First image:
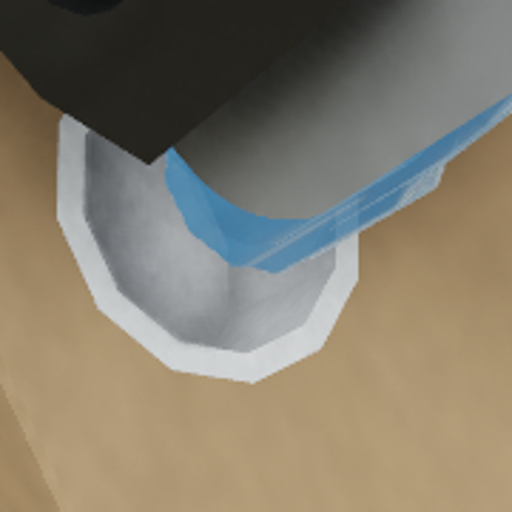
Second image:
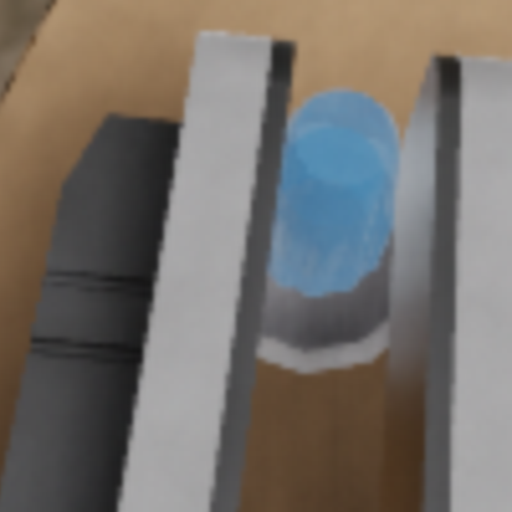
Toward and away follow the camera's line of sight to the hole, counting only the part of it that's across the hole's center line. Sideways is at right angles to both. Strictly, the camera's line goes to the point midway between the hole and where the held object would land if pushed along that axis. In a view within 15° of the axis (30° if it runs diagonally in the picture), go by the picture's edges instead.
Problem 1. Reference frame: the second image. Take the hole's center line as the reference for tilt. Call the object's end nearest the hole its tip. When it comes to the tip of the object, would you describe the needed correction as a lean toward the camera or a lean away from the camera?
Toward
